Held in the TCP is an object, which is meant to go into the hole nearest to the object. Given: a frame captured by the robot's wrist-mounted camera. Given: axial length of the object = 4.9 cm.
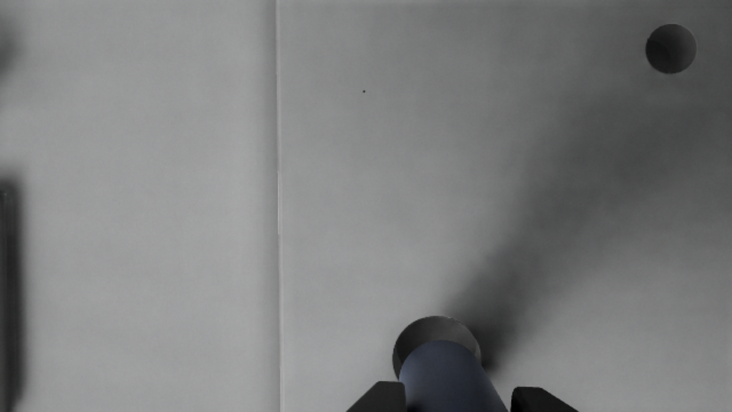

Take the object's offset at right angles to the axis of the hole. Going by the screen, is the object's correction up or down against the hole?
The correction is up on the screen.
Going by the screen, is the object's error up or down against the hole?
The error is down on the screen.
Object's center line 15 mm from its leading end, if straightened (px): [443, 406]
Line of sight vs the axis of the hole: 13 degrees
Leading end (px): [441, 382]
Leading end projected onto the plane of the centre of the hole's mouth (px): [441, 375]
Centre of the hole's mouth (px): [436, 359]
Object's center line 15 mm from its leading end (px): [448, 404]
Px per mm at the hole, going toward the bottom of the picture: 5.2
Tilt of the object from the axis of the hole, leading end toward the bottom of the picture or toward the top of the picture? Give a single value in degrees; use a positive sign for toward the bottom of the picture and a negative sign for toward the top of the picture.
+1
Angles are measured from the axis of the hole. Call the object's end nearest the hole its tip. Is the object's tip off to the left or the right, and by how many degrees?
The left, 4°
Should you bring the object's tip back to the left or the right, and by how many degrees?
The right, 4°
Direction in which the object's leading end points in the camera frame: [0.02, 0.00, 1.00]
